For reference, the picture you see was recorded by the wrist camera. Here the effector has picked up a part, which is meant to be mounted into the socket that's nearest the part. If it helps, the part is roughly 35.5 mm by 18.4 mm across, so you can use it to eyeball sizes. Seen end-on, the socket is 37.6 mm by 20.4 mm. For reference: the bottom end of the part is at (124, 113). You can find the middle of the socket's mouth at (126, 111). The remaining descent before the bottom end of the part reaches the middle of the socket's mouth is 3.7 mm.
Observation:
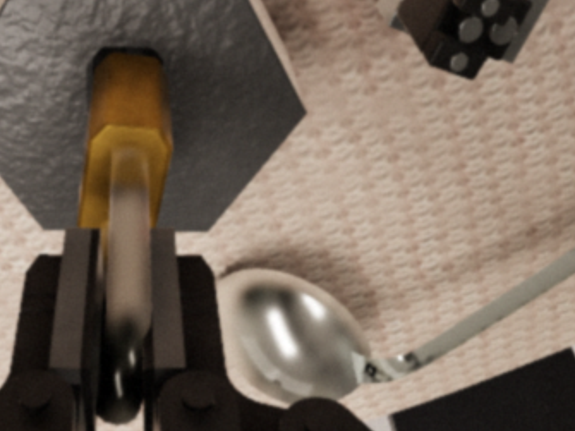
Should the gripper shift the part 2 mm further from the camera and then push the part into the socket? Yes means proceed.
No. Turn the part 8 deg anticlockwise, as seen from its tail end. Then make that move, and guide it straight in.

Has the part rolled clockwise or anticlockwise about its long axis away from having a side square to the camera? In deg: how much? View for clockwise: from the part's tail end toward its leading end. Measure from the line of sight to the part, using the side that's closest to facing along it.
Clockwise, 7 deg

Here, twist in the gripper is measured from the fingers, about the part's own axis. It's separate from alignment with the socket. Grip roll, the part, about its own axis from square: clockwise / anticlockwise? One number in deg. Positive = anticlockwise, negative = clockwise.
-8
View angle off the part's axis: 33 deg
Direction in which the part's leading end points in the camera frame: [-0.07, -0.57, 0.82]
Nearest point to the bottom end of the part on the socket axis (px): (126, 119)
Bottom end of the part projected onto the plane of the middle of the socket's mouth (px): (124, 106)
